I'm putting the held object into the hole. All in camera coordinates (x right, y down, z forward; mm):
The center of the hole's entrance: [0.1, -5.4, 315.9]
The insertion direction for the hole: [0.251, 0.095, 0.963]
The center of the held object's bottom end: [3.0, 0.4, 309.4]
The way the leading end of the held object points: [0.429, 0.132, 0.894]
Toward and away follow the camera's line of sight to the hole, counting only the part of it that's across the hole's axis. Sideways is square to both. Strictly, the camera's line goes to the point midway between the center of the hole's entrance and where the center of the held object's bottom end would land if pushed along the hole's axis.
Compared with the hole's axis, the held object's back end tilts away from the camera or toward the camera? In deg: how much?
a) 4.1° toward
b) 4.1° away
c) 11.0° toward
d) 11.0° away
d
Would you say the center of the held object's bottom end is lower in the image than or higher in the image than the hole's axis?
lower
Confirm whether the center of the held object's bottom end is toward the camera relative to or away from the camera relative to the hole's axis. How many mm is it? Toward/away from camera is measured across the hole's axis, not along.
toward, 6 mm
